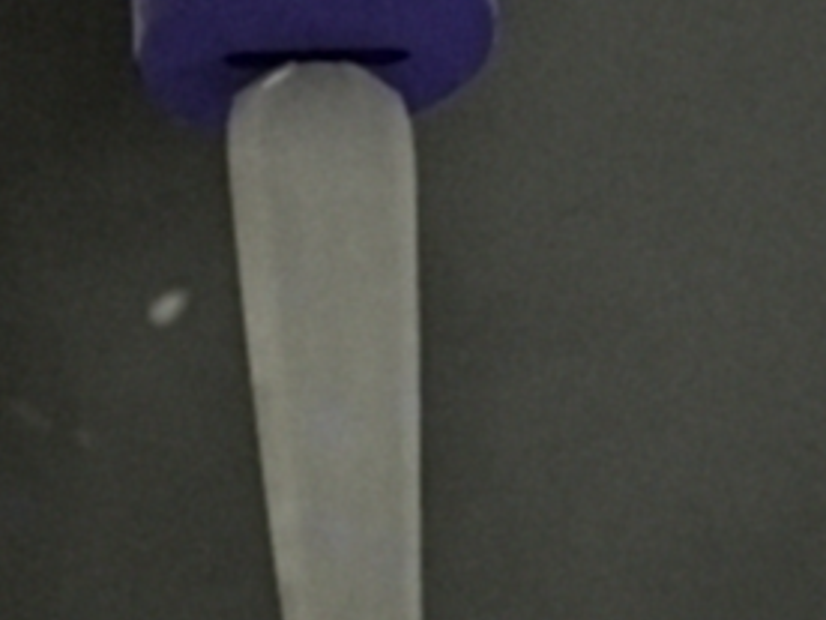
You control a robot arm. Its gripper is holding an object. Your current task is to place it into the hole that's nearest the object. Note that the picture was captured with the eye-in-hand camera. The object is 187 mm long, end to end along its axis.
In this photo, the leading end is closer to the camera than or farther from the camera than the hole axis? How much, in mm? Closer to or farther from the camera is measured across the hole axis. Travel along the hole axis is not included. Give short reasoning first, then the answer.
Leading end at (315, 66), hole at (315, 58)
Gap along the axis ≈ 1.1 mm
Pushed straight in, it lands at (314, 54)
Its miss has a component of 3.3 px closer to the camera
Scale that way ≈ 5.55 px/mm
Offset = 3.3 / 5.55 = 0.6 mm
Answer: 0.6 mm closer
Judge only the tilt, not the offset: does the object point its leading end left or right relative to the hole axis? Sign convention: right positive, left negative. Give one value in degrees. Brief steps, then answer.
Leading end at (315, 66)
30 mm back along its center line: (336, 386)
If it were straight, that would be at (341, 387)
The difference has a component of 5.3 px left
At about 12.23 px/mm, that's 5.3 / 12.23 = 0.4 mm
Its back end leans asin(0.4 / 30) = 1° that way, so its leading end points right
Answer: 1
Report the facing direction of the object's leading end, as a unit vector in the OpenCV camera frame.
[0.00, -0.95, 0.31]
